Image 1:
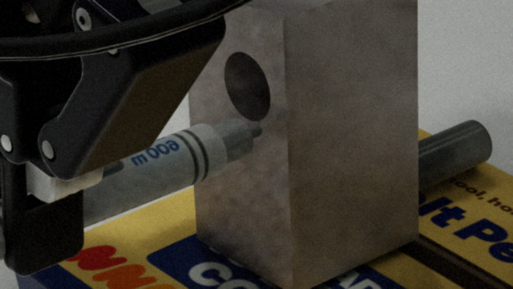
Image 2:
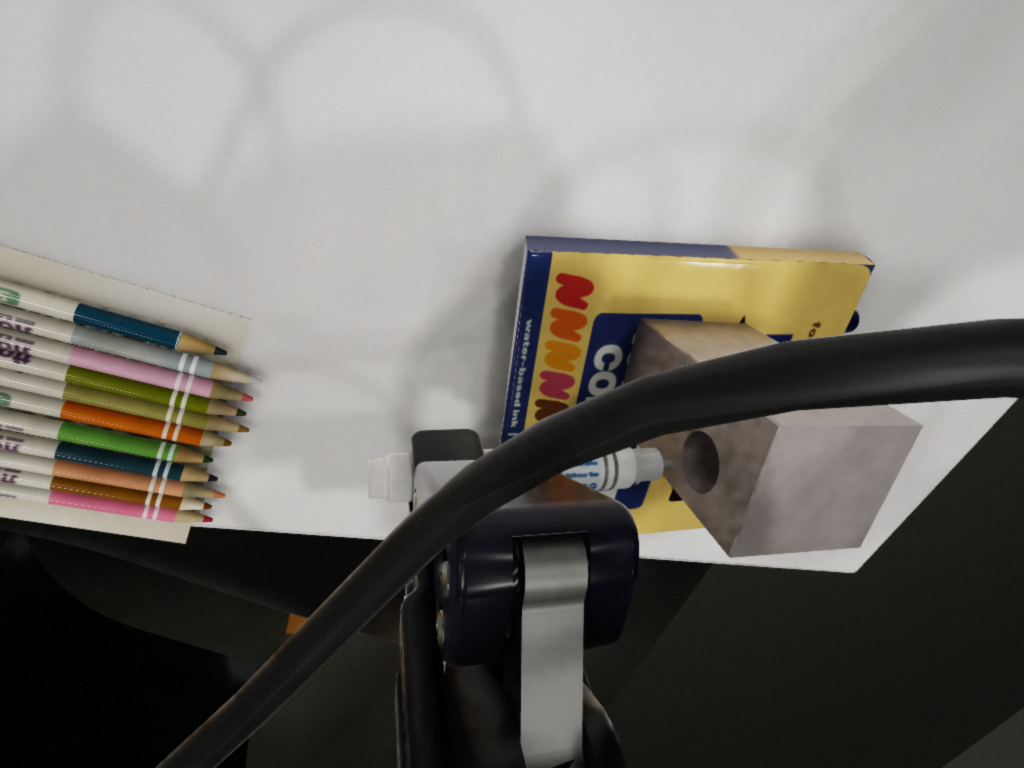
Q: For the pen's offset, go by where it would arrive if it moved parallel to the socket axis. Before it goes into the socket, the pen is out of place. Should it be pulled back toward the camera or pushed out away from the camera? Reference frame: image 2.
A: Pulled back

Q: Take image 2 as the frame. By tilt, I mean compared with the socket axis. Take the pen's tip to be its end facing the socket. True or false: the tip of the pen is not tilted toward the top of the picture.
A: False
